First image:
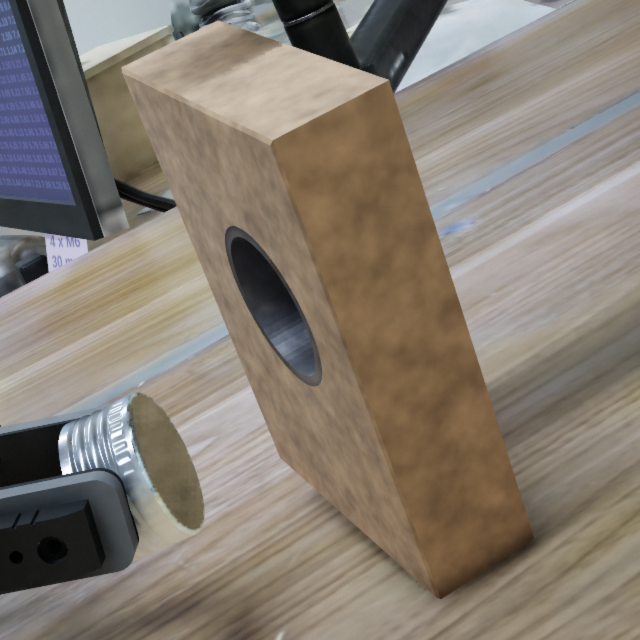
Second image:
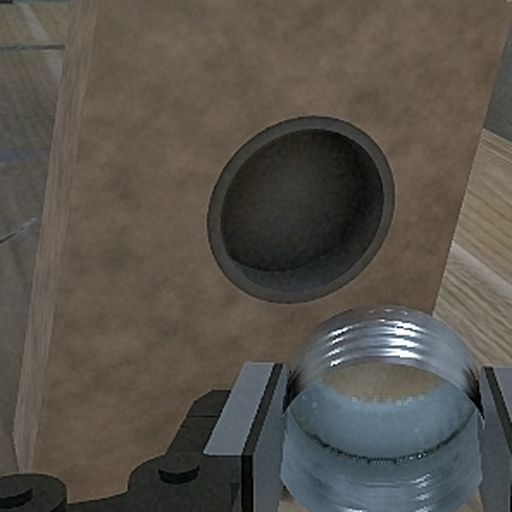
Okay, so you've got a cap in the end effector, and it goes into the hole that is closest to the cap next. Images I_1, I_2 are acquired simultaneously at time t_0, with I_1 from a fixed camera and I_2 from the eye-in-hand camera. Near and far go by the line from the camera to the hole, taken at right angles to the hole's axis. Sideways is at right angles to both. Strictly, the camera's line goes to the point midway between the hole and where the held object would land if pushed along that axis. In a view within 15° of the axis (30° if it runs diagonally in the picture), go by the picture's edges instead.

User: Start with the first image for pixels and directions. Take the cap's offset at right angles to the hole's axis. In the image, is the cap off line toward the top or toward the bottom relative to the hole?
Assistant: Toward the bottom
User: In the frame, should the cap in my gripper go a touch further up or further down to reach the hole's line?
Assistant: up
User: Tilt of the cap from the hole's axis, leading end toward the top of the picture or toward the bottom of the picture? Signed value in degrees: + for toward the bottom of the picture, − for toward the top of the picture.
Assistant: 5
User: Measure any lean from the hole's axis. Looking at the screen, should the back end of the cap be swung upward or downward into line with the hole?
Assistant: downward
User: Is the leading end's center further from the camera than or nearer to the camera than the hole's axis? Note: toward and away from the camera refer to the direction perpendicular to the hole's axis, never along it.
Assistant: further
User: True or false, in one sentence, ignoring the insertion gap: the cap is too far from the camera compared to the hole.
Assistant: True, it is too far from the camera.
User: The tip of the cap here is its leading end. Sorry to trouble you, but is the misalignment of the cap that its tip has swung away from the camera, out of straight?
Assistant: No
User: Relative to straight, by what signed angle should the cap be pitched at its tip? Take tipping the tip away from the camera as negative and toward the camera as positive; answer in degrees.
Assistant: -26°
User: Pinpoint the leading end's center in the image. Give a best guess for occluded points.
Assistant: (169, 461)
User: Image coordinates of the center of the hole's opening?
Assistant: (272, 307)
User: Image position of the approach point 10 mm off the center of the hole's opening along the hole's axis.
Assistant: (235, 327)
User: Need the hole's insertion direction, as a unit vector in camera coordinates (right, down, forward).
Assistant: [0.84, -0.47, 0.28]
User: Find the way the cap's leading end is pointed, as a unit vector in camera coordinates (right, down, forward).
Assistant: [0.90, -0.41, -0.17]
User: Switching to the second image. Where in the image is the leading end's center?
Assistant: (382, 385)
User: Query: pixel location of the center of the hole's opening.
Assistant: (305, 213)
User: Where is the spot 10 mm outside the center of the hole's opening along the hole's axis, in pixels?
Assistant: (324, 230)
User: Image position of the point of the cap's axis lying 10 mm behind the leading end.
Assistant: (382, 420)
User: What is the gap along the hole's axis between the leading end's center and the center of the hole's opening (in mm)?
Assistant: 37.5 mm
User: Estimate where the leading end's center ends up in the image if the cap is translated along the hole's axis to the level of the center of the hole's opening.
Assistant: (306, 298)
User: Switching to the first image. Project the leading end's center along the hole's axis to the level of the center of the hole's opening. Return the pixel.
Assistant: (307, 381)
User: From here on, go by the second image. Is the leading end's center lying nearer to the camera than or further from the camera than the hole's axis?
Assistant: further
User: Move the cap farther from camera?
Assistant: No
